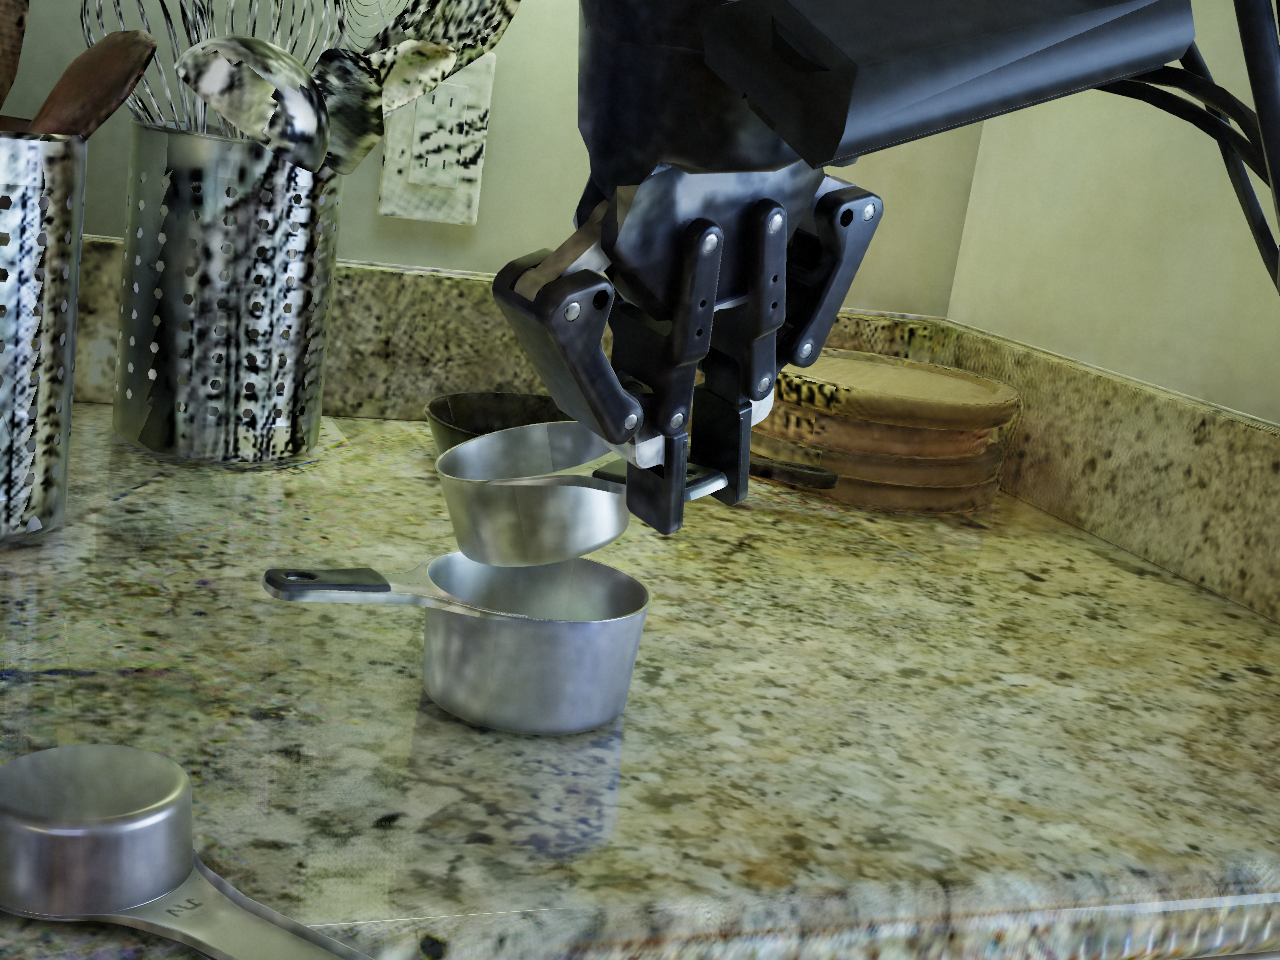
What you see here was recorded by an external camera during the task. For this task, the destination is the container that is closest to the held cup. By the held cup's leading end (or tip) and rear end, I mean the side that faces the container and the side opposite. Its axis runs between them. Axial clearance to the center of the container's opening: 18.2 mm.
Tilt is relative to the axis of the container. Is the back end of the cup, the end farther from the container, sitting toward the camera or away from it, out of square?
Toward the camera
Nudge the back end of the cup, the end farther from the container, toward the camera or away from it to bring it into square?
Away from it
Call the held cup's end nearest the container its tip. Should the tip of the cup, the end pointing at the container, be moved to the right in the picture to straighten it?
No
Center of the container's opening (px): (539, 581)
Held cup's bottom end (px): (545, 537)
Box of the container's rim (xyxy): [428, 547, 648, 620]
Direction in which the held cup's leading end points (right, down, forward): [0.14, 0.95, 0.30]
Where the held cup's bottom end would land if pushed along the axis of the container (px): (538, 582)
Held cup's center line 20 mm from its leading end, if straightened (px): (551, 485)
